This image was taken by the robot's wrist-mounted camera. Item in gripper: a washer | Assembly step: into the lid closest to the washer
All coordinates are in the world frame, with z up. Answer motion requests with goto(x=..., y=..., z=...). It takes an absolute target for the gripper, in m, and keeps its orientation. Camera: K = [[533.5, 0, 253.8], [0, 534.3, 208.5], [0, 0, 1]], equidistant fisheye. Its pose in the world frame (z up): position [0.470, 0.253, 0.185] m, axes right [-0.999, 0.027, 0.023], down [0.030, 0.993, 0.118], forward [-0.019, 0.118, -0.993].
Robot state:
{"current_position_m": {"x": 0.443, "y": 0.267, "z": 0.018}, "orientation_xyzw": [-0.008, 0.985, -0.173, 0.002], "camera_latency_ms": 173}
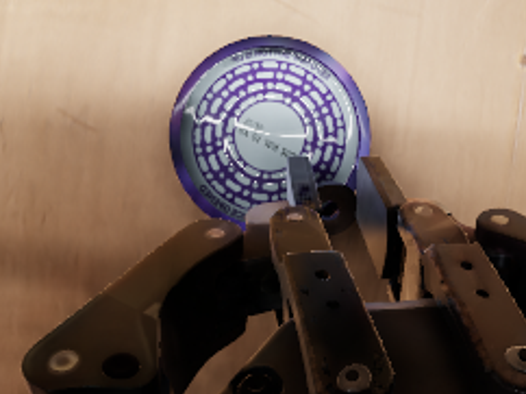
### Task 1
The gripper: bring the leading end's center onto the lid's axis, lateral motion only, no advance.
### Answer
goto(x=0.461, y=0.243, z=0.018)
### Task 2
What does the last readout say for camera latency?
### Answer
173 ms
